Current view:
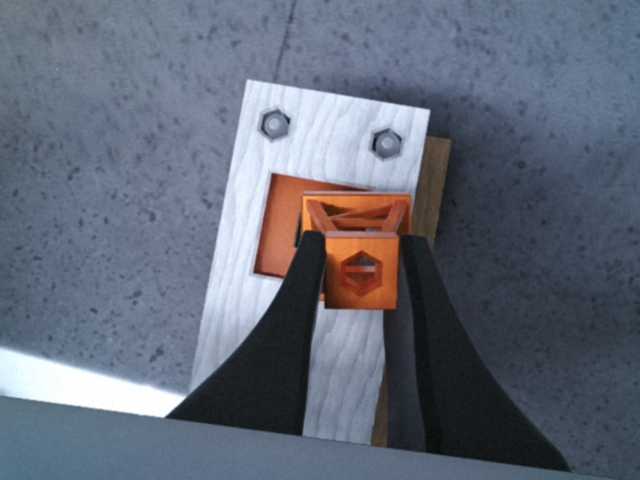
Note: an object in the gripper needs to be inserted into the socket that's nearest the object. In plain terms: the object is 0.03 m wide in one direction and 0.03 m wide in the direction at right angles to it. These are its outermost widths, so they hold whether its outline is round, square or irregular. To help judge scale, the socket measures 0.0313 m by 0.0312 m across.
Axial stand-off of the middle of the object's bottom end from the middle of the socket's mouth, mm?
Hard to tell from nearly end-on: probably 0 to 21 mm. A look from the side would settle it.
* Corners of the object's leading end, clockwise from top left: [301, 190], [408, 191], [405, 295], [301, 294]

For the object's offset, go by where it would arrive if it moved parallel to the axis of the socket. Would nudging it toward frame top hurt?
No

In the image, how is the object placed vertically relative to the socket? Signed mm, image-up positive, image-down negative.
-4 mm
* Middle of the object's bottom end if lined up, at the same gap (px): [310, 230]
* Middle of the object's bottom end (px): [354, 243]

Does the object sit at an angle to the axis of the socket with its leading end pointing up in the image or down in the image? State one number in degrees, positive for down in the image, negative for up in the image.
-12

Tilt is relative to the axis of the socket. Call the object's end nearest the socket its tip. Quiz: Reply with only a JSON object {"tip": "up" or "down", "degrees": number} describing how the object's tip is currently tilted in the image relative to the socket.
{"tip": "up", "degrees": 12}

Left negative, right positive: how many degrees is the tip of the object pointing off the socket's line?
-3°

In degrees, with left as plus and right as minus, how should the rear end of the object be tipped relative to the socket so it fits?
+3°
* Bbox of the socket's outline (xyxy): [250, 169, 375, 294]
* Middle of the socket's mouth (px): [312, 231]

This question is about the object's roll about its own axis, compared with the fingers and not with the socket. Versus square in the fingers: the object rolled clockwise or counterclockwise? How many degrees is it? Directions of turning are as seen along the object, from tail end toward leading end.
6° counterclockwise
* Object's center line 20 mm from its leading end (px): [357, 256]

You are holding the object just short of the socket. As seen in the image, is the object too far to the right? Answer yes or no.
Yes

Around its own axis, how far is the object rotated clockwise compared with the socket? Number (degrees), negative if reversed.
-10

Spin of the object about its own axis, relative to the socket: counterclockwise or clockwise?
Counterclockwise
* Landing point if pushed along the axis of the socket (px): [354, 244]
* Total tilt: 12°
